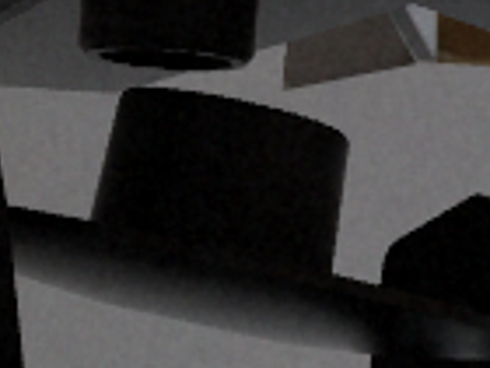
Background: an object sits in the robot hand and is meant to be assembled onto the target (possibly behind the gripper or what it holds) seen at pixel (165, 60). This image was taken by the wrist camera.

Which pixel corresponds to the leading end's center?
(234, 115)
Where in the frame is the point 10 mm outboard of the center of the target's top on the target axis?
(156, 181)
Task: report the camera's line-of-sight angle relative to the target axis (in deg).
83°
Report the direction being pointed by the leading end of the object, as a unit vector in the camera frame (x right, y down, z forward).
[0.21, -0.92, 0.32]
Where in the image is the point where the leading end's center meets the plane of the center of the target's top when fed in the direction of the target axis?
(238, 61)
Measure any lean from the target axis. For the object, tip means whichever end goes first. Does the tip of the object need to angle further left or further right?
Further left
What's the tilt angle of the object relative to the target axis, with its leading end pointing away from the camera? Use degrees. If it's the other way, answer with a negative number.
2
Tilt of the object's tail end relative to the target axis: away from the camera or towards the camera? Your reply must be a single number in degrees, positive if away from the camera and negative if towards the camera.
-2
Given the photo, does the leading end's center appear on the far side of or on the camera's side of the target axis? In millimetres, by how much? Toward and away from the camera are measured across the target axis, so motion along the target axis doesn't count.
Unclear from this view: somewhere between 7.0 mm to the camera's side and 3.0 mm to the far side. A closer look or another angle would help.
